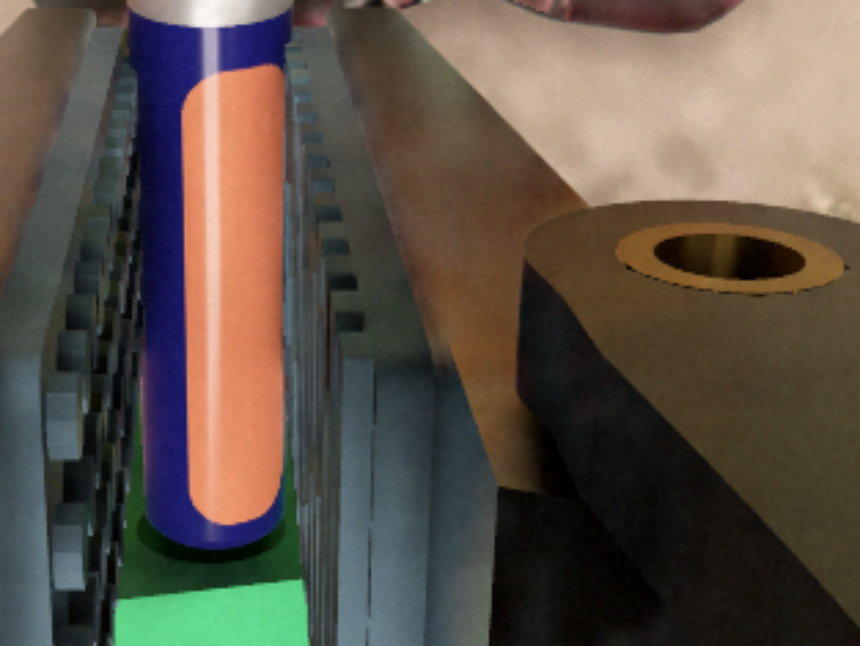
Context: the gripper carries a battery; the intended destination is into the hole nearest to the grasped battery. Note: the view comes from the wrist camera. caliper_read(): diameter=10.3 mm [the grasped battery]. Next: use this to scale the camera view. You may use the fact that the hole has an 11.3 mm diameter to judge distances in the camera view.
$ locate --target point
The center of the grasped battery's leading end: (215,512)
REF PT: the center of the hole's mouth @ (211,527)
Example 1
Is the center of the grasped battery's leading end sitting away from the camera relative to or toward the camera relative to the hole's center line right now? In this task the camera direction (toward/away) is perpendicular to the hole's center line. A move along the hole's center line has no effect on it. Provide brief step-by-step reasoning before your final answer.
Leading end at (215,512), hole at (211,527)
Gap along the axis ≈ 2.4 mm
Pushed straight in, it lands at (215,541)
Its miss has a component of 14.6 px toward the camera
Scale that way ≈ 6.27 px/mm
Offset = 14.6 / 6.27 = 2.3 mm
Final answer: toward
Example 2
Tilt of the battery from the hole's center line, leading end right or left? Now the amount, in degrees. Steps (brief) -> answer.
Leading end at (215,512)
30 mm back along its center line: (211,128)
If it were straight, that would be at (210,109)
The difference has a component of 0.5 px right
At about 15.24 px/mm, that's 0.5 / 15.24 = 0.0 mm
Its back end leans asin(0.0 / 30) = 0° that way
Final answer: 0°
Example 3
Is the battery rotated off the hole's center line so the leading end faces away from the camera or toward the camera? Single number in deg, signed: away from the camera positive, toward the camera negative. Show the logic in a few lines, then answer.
If it were straight, the battery would be seen about 63° from end-on
It's seen about 55° from end-on
Its back end leans 63 - 55 = 8° toward the camera, so its leading end points away from the camera
Final answer: +8
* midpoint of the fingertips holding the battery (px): (212,195)
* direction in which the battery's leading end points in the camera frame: [0.00, 0.87, 0.50]
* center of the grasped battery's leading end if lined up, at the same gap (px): (211,498)
